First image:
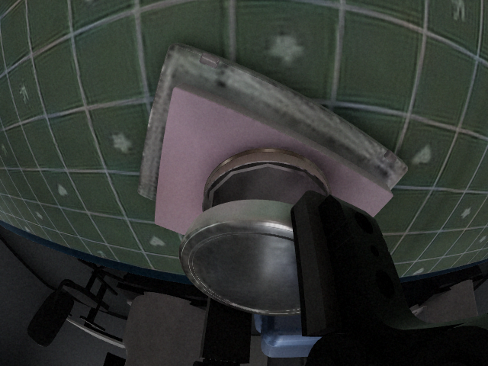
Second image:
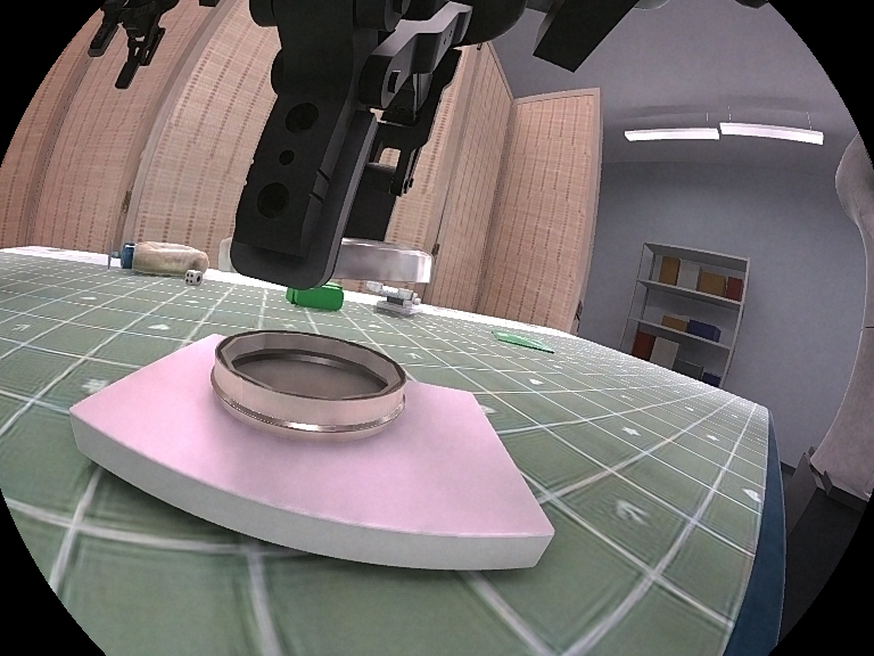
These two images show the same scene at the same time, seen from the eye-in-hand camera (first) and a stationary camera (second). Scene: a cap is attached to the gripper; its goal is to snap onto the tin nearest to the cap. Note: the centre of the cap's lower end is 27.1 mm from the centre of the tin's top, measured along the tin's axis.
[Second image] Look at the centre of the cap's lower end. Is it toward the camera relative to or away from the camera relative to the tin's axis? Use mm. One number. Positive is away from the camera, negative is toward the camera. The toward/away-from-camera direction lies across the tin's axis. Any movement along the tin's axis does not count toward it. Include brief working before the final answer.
The second image: leading end at (324,274), tin at (311,356)
The first image: leading end at (265,264), tin at (267,217)
Let g be the gap along the axis, d the offset away from the second image's camera, and s the offset to the right in the second image
s ≈ -0.4 mm
In the second image it looks 25.9 mm out along the axis: 0.95 g + 0.31 d = 25.9
In the first image it looks 19.1 mm out along the axis: 0.72 g - 0.67 d + 0.15 s = 19.1
Solving: g = 27.1 mm, d = 0.5 mm
So: 0.5
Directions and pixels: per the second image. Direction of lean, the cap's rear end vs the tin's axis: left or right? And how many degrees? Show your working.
Leading end at (324,274)
10 mm back along its center line: (327,242)
If it were straight, that would be at (331,242)
The difference has a component of 3.9 px left
At about 3.14 px/mm, that's 3.9 / 3.14 = 1.2 mm
Its rear end leans asin(1.2 / 10) = 7° that way, so its leading end points right
So: left, 7°
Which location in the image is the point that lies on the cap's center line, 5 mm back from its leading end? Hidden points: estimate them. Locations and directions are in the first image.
(263,274)
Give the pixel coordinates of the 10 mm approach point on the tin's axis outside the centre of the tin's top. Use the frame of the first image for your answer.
(266,233)
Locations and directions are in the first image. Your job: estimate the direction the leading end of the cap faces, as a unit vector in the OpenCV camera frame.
[0.21, -0.55, 0.81]
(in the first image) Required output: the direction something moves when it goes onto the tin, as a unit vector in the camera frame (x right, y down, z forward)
[0.09, -0.61, 0.79]
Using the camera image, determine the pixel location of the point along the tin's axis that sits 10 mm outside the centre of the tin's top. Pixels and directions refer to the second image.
(316,327)
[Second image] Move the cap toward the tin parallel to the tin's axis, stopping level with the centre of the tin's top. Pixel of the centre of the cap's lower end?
(310,356)
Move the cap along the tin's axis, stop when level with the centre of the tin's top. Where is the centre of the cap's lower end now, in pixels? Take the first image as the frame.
(266,216)
